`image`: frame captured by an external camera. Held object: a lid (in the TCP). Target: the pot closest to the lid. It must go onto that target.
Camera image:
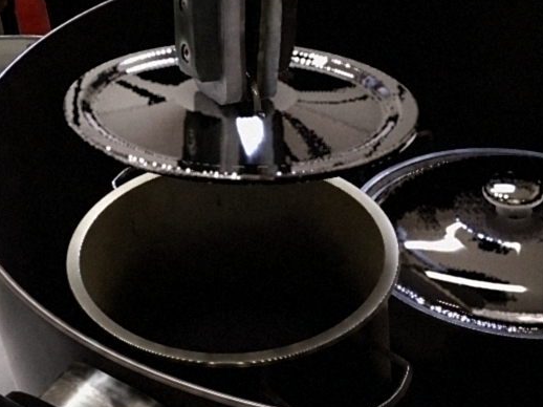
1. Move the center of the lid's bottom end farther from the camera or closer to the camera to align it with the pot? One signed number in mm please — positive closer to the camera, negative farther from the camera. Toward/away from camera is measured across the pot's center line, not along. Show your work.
Leading end at [234, 106], pot at [225, 243]
Gap along the axis ≈ 41.3 mm
Pushed straight on, it lands at [247, 222]
Its miss has a component of 19.5 px farther from the camera
Scale that way ≈ 2.02 px/mm
Offset = 19.5 / 2.02 = 9.7 mm
Final answer: 9.7
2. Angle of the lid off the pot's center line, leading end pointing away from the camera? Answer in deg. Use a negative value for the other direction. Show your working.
Leading end at [234, 106]
10 mm back along its center line: [234, 75]
If it were straight, that would be at [230, 76]
The difference has a component of 1.8 px farther from the camera
At about 1.62 px/mm, that's 1.8 / 1.62 = 1.1 mm
Its tail end leans asin(1.1 / 10) = 6° that way, so its leading end points closer to the camera
Final answer: -6
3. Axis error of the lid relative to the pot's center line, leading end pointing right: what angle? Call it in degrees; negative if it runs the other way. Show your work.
Leading end at [234, 106]
10 mm back along its center line: [234, 75]
If it were straight, that would be at [230, 76]
The difference has a component of 3.9 px right
At about 3.54 px/mm, that's 3.9 / 3.54 = 1.1 mm
Its tail end leans asin(1.1 / 10) = 6° that way, so its leading end points left
Final answer: -6
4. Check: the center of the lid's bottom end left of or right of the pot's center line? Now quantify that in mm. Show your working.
Leading end at [234, 106], pot at [225, 243]
Gap along the axis ≈ 41.3 mm
Pushed straight on, it lands at [247, 222]
Its miss has a component of 24.6 px right
Scale that way ≈ 3.34 px/mm
Offset = 24.6 / 3.34 = 7.4 mm
Final answer: right, 7.4 mm
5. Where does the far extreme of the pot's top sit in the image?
[216, 155]
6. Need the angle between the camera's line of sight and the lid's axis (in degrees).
67 deg
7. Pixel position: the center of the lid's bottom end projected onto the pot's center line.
[210, 126]
